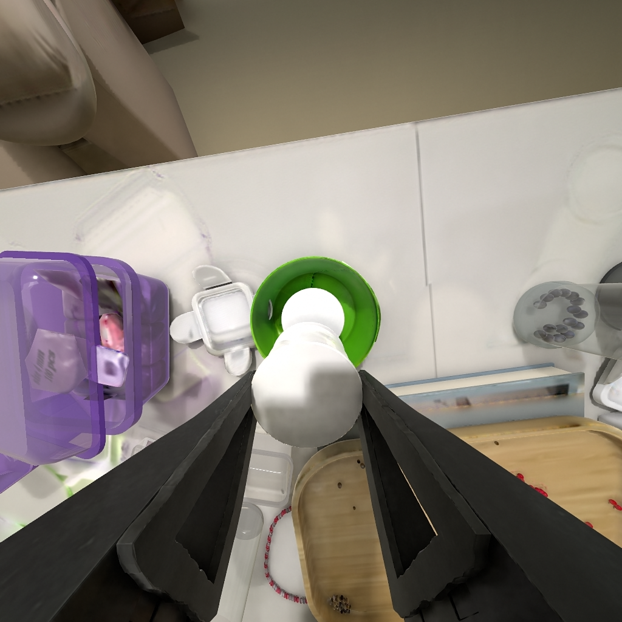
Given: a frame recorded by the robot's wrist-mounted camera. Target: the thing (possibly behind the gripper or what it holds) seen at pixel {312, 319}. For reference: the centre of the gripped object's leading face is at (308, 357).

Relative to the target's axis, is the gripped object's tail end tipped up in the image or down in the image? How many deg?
1° down

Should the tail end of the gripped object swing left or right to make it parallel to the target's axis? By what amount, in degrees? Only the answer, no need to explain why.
1° left

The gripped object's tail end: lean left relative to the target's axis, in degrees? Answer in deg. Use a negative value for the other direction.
-1

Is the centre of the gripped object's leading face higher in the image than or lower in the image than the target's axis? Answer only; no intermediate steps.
lower

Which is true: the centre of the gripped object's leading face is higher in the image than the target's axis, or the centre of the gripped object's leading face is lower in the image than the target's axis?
lower

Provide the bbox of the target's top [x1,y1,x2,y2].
[281, 287, 344, 350]

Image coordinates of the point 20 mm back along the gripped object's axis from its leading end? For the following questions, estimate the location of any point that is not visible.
(307, 370)

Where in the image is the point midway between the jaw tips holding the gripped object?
(307, 380)

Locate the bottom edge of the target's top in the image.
(312, 351)

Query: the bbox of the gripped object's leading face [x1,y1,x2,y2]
[272, 321, 344, 391]

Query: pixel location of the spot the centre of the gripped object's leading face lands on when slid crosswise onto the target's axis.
(312, 324)

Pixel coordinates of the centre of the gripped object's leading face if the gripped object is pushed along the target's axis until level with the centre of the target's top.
(309, 347)
